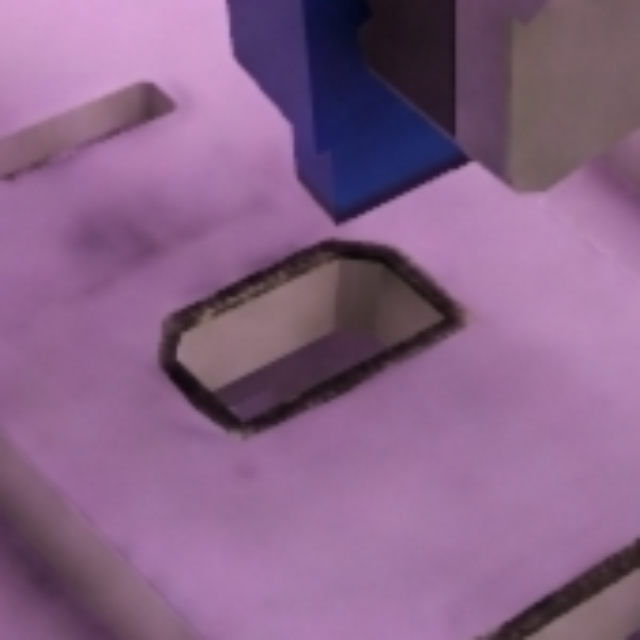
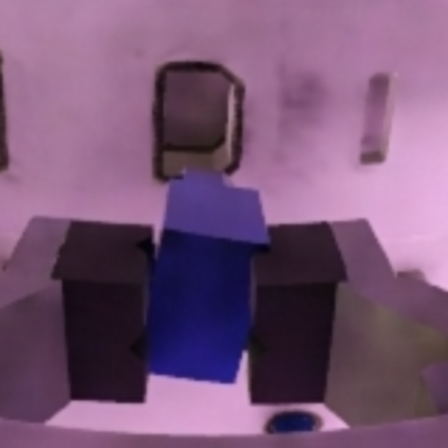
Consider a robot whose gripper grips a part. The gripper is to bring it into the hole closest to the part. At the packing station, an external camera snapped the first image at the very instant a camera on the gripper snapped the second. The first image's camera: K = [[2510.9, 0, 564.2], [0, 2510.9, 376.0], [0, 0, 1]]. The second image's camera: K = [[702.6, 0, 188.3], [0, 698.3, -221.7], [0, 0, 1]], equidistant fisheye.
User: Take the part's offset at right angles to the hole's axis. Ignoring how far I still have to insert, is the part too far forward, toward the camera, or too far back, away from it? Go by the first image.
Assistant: It's too far back.
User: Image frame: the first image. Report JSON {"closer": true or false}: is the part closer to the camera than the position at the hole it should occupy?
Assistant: {"closer": false}
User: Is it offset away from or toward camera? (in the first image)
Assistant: Away
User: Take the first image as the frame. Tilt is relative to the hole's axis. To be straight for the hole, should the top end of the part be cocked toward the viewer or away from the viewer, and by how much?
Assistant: Away from the viewer, 8°
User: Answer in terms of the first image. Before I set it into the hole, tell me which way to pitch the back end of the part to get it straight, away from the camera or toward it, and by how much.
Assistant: Away from the camera by 8°
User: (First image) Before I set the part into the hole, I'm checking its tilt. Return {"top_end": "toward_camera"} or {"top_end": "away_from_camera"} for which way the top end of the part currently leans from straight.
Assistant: {"top_end": "toward_camera"}
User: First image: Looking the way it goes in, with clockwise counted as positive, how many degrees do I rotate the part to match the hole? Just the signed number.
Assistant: -7
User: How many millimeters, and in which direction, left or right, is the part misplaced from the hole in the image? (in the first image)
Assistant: 6.1 mm, right
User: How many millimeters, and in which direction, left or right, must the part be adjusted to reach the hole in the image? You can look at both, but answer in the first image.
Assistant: 6.1 mm, left
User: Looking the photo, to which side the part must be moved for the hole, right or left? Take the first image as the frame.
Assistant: Left
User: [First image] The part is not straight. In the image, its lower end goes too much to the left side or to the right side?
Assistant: right
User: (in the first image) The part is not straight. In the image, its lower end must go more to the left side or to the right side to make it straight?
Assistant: left
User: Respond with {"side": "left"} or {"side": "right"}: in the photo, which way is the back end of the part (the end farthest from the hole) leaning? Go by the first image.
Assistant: {"side": "left"}
